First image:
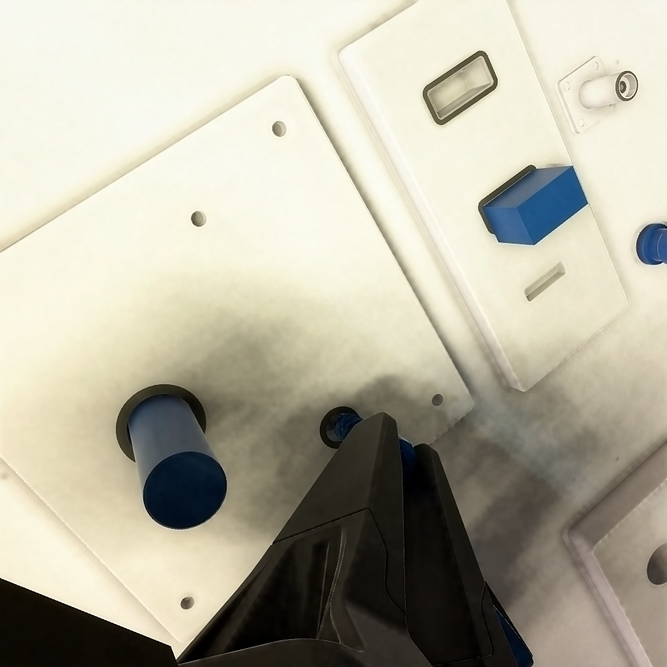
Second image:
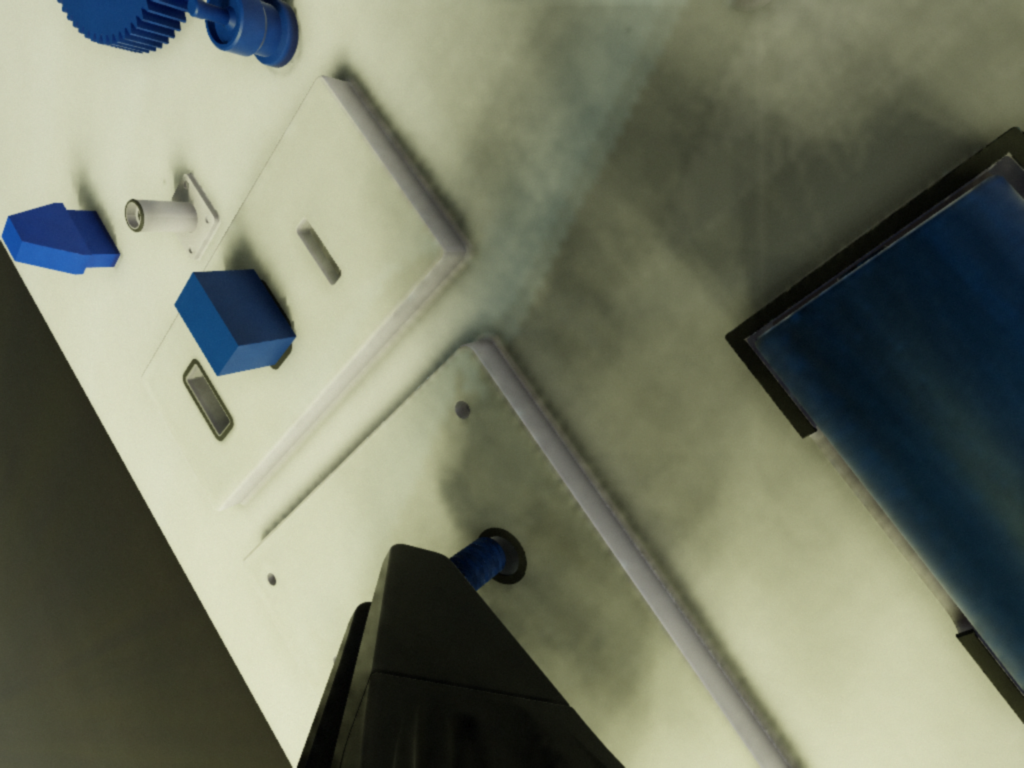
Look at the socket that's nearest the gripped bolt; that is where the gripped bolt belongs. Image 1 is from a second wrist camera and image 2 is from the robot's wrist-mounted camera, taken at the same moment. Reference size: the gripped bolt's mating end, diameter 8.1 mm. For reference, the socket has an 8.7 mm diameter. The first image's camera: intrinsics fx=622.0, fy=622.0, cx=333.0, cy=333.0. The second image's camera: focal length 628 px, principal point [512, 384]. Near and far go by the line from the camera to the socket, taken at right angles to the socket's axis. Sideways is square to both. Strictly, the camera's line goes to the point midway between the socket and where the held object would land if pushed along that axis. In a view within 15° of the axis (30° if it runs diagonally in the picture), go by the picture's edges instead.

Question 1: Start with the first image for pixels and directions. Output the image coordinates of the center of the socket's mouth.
[340, 427]

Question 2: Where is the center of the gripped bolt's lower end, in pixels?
[347, 425]

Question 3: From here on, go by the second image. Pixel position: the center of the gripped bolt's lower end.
[489, 554]

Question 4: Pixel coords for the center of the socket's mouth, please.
[500, 556]

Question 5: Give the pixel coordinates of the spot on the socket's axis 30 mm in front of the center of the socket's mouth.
[406, 630]

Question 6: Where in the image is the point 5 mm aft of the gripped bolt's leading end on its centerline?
[475, 564]

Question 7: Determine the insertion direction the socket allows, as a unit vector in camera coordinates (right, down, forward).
[0.52, -0.19, 0.83]

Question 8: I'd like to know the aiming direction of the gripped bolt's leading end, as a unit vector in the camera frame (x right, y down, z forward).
[0.52, -0.18, 0.84]

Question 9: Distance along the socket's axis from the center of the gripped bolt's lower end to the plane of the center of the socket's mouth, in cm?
0.22 cm

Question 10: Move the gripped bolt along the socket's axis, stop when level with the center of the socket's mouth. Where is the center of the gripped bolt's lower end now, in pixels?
[495, 550]

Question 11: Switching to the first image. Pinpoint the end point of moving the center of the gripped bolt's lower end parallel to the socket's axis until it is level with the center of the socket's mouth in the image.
[344, 423]

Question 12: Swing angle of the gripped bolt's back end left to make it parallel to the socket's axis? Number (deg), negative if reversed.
1
